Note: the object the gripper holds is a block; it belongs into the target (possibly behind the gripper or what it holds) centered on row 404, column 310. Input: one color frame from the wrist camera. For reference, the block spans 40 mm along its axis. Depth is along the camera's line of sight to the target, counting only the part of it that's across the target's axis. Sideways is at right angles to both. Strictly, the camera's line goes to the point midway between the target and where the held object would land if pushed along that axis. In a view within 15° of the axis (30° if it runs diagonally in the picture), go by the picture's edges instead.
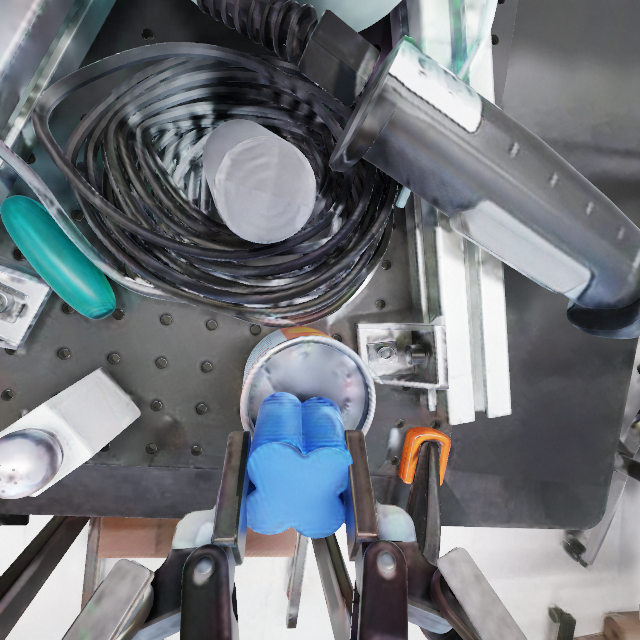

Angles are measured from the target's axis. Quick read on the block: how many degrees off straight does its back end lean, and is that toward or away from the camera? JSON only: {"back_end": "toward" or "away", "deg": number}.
{"back_end": "away", "deg": 5}

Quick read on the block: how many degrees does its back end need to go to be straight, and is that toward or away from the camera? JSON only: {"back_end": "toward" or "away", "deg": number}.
{"back_end": "toward", "deg": 5}

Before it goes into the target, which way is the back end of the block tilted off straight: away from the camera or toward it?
The back end is tilted 5° away from the camera.

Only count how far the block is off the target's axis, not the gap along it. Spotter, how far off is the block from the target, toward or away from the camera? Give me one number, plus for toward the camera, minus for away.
-7.3 mm

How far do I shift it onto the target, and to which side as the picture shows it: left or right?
10.2 mm to the right

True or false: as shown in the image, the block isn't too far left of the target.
False

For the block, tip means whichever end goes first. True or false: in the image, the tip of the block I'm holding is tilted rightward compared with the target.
True

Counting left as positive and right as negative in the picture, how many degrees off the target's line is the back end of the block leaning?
9°

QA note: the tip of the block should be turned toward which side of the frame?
Left
